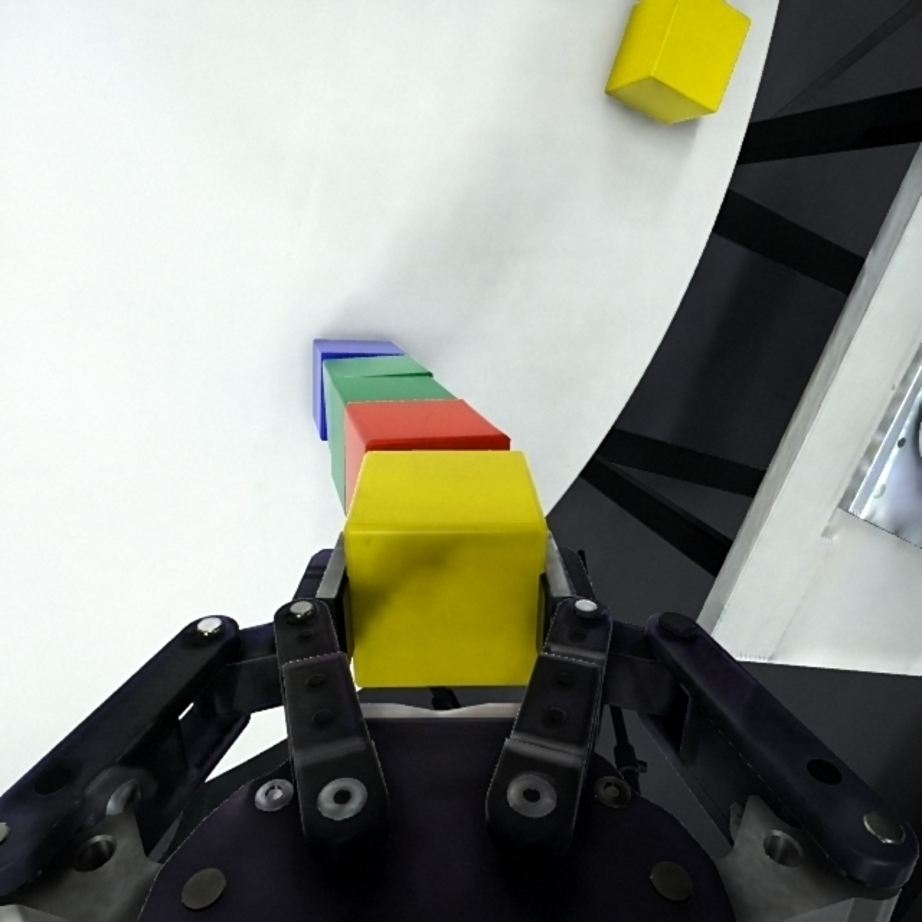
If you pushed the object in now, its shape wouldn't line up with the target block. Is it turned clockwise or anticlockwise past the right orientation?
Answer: It's turned anticlockwise past it.
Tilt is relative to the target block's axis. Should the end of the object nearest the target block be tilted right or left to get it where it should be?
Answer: left
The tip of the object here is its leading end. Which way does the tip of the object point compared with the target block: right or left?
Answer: Right
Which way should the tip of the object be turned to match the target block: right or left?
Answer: Left
